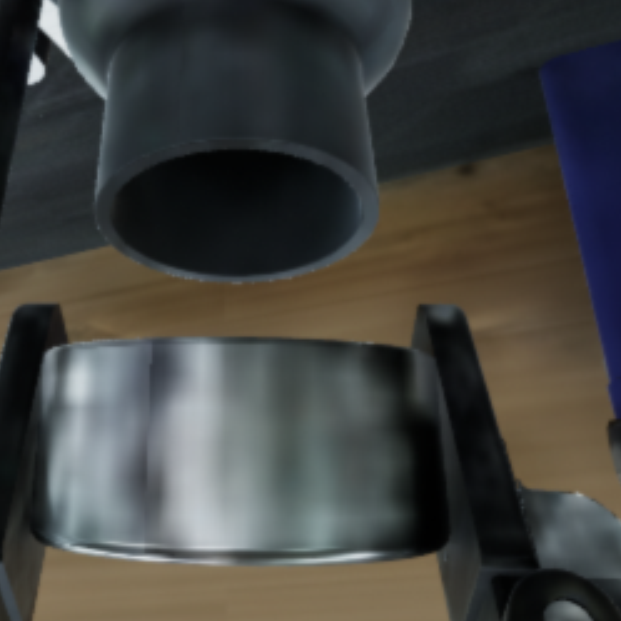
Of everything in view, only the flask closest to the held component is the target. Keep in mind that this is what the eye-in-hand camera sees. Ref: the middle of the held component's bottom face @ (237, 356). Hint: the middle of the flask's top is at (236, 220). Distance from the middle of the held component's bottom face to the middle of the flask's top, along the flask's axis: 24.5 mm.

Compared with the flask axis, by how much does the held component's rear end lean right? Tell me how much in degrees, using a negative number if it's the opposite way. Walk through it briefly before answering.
Leading end at (237, 356)
20 mm back along its center line: (238, 510)
If it were straight, that would be at (240, 507)
The difference has a component of 2.0 px left
At about 7.44 px/mm, that's 2.0 / 7.44 = 0.3 mm
Its rear end leans asin(0.3 / 20) = 1° that way, so its leading end points right
Answer: -1
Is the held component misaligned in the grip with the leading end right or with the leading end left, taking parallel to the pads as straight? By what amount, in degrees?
0°
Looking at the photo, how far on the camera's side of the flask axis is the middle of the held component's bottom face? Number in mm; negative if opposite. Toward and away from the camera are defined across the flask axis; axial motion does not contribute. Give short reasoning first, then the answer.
Leading end at (237, 356), flask at (236, 220)
Gap along the axis ≈ 24.5 mm
Pushed straight on, it lands at (235, 209)
Its miss has a component of 10.6 px toward the camera
Scale that way ≈ 3.02 px/mm
Offset = 10.6 / 3.02 = 3.5 mm
Answer: 3.5
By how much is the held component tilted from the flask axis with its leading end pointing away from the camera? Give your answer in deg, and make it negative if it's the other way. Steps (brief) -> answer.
If it were straight, the held component would be seen about 69° from end-on
It's seen about 85° from end-on
Its rear end leans 85 - 69 = 16° away from the camera, so its leading end points toward the camera
Answer: -16
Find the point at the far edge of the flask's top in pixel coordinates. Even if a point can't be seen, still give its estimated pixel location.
(237, 284)
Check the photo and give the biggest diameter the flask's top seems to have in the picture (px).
286 px
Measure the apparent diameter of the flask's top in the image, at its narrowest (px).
145 px
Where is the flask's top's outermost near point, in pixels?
(234, 137)
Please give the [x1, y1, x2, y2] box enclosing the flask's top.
[94, 138, 380, 283]
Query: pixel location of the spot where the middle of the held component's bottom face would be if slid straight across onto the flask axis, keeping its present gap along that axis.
(238, 365)
